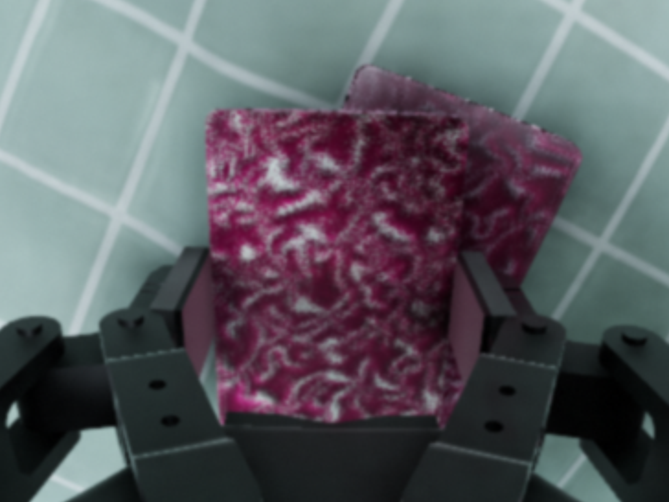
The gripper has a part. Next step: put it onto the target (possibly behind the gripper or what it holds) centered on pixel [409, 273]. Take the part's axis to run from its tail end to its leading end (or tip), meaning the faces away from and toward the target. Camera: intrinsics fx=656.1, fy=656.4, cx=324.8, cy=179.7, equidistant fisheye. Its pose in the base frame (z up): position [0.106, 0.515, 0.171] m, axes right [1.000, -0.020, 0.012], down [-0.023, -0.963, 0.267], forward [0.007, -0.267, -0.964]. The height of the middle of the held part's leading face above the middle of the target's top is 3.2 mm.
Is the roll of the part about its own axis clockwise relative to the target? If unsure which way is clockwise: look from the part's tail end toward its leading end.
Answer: no

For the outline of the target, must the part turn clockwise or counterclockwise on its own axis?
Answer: clockwise

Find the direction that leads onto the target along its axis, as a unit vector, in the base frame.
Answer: [0.00, 0.00, -1.00]

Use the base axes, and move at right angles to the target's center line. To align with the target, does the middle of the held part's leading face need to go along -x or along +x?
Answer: +x

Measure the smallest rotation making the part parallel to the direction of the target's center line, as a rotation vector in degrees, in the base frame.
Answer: [0, 1, 0]

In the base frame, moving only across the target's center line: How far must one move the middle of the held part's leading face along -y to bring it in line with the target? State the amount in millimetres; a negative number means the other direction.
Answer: -2.7

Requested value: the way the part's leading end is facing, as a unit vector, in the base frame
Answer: [0.02, 0.00, -1.00]
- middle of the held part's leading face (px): [331, 290]
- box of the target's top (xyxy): [254, 67, 560, 432]
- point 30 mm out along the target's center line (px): [428, 331]
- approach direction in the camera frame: [-0.01, -0.27, 0.96]
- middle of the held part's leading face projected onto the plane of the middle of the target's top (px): [331, 285]
